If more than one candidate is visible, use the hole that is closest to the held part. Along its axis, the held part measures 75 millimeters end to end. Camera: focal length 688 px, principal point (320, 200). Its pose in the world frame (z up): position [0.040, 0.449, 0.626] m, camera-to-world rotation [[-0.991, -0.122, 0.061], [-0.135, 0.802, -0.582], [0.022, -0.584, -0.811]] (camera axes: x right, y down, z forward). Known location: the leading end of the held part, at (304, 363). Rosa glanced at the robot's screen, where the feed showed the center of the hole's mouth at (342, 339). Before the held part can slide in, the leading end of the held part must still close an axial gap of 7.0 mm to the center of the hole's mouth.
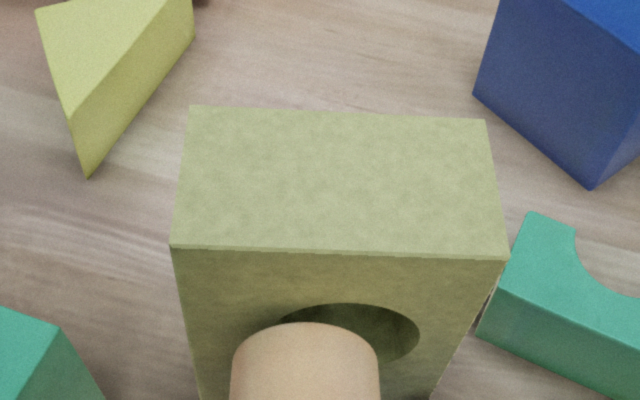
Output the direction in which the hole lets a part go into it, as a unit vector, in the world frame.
[0.14, -0.99, 0.00]
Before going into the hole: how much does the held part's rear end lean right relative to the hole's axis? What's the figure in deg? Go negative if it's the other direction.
0
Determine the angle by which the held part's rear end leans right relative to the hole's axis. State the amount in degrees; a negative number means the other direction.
0
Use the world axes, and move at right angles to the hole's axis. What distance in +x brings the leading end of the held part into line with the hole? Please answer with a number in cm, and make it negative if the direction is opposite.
-1.0
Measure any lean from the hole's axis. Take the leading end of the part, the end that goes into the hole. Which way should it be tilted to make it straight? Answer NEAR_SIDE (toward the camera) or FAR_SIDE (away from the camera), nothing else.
NEAR_SIDE
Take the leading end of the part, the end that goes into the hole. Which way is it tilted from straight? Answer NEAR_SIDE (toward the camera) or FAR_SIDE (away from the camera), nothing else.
FAR_SIDE
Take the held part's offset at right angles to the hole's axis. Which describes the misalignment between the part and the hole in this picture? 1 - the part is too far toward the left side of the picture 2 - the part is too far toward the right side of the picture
1
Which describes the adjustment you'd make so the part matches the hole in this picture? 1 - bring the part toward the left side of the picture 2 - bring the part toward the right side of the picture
2
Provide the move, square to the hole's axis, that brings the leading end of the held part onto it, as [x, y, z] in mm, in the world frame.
[-10.2, -1.4, 0.0]
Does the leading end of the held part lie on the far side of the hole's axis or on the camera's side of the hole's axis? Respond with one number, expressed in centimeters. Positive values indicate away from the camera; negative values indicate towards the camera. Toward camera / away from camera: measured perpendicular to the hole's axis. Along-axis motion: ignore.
0.0
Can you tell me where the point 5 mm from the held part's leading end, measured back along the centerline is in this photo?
(304, 380)
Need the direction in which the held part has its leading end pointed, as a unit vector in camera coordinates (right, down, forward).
[0.00, -0.71, 0.70]
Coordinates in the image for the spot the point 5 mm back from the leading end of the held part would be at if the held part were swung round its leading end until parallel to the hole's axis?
(304, 381)
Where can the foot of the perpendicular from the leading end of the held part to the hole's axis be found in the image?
(343, 363)
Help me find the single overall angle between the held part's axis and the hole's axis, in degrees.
9
